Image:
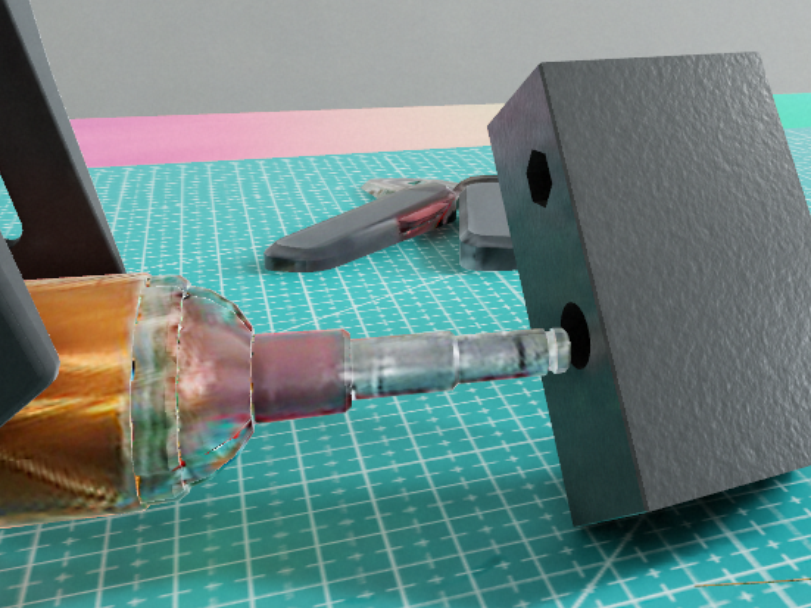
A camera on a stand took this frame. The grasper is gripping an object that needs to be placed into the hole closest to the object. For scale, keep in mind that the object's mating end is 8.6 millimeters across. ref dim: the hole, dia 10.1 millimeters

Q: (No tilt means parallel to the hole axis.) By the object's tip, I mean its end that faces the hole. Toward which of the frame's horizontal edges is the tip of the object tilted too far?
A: Toward the bottom edge

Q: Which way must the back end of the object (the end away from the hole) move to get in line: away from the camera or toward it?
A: Toward it

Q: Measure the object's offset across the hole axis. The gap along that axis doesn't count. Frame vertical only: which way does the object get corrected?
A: Toward the top

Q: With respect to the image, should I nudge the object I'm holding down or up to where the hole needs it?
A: up

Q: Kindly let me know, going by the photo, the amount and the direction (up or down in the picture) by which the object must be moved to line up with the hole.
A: Up, 1.8 mm
